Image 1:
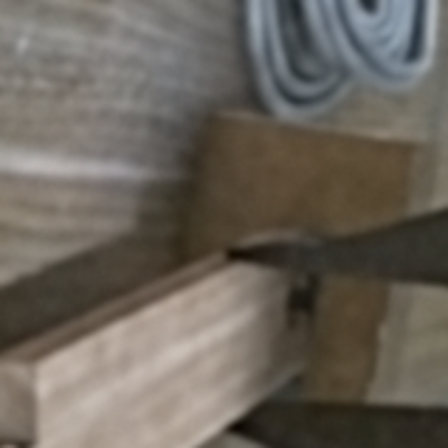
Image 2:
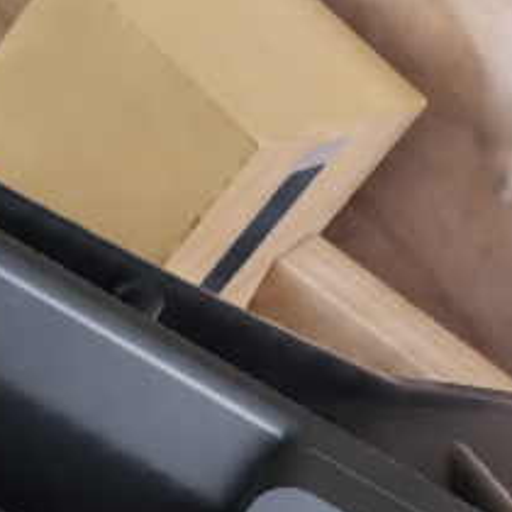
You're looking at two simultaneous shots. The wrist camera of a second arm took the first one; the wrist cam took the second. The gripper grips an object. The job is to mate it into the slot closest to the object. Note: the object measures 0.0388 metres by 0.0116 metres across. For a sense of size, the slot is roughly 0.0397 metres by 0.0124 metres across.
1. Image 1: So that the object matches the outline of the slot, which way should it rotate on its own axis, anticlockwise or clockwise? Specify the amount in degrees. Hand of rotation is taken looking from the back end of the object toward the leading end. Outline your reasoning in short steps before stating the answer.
Across its leading end, its midline runs from (287, 228) to (288, 367)
Matched to the slot, that would run from (299, 229) to (276, 366)
So it's rolled about 10° anticlockwise
Final answer: clockwise, 10°

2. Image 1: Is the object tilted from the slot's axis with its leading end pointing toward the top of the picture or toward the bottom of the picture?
up

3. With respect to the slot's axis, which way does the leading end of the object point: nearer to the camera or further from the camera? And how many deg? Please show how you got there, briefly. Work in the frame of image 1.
Leading end at (288, 298)
50 mm back along its center line: (215, 340)
If it were straight, that would be at (228, 317)
The difference has a component of 19.3 px further from the camera
At about 4.12 px/mm, that's 19.3 / 4.12 = 4.7 mm
Its back end leans asin(4.7 / 50) = 5° that way, so its leading end points nearer to the camera
Final answer: nearer, 5°

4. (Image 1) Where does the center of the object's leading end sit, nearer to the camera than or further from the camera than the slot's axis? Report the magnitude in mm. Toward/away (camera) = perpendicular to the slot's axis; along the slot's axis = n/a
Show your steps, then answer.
Image 1: leading end at (288, 298), slot at (288, 317)
Image 2: leading end at (232, 347), slot at (222, 274)
Let g be the gap along the axis, d the offset away from image 1's camera, and s the offset downward in image 1
s ≈ -5.3 mm
In image 1 it looks -1.3 mm out along the axis: 0.29 g + 0.96 d + 0.02 s = -1.3
In image 2 it looks 8.0 mm out along the axis: 0.98 g + 0.12 d - 0.16 s = 8.0
Solving: g = 7.7 mm, d = -3.6 mm
Final answer: nearer, 3.6 mm

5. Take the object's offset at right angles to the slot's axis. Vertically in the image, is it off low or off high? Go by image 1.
High

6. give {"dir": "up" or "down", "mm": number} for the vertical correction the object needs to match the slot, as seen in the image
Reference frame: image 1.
{"dir": "down", "mm": 5.3}

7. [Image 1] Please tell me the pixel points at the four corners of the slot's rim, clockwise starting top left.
(281, 244), (324, 250), (296, 391), (252, 385)

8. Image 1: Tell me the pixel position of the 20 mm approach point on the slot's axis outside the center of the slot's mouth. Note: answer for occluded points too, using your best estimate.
(266, 325)

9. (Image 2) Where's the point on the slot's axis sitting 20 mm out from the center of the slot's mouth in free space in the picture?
(326, 378)

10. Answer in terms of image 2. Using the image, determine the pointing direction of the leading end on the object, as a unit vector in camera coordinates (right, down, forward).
[-0.79, -0.58, 0.21]

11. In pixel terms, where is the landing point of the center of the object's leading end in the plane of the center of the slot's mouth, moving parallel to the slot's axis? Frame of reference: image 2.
(192, 307)

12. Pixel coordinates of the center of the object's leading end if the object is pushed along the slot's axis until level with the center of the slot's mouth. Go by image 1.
(296, 295)

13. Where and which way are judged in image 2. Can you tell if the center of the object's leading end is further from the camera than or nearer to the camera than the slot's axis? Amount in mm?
further, 2.1 mm

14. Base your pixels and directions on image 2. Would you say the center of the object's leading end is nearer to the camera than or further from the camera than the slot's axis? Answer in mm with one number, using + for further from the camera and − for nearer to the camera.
2.1

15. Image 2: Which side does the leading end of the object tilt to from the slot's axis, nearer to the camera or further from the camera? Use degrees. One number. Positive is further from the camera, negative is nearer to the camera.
1
